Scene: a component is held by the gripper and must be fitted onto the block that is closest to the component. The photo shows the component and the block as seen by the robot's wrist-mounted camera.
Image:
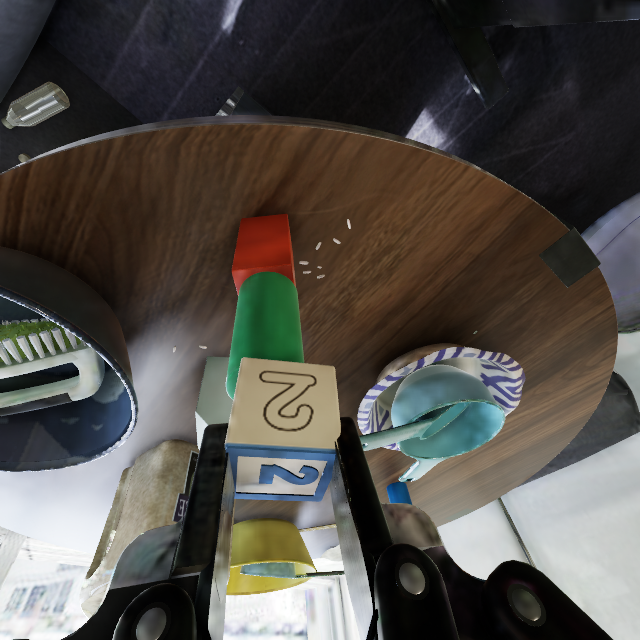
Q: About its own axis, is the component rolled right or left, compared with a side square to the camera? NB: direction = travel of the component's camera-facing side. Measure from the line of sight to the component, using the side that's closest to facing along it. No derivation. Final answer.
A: Right
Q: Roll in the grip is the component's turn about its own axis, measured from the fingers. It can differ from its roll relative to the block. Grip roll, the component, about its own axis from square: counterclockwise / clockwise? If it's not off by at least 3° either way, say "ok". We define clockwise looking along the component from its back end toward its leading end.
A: Clockwise
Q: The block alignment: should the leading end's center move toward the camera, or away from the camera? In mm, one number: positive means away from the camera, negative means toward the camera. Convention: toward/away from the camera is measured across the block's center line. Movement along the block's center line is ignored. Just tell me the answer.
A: 3
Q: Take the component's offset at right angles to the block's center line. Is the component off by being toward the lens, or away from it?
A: Toward the lens, 3 mm.
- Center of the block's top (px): [266, 389]
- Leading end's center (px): [284, 389]
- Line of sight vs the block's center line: 52°
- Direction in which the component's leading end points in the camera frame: [-0.04, -0.64, 0.77]
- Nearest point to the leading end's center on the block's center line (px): [266, 394]
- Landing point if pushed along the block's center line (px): [283, 384]
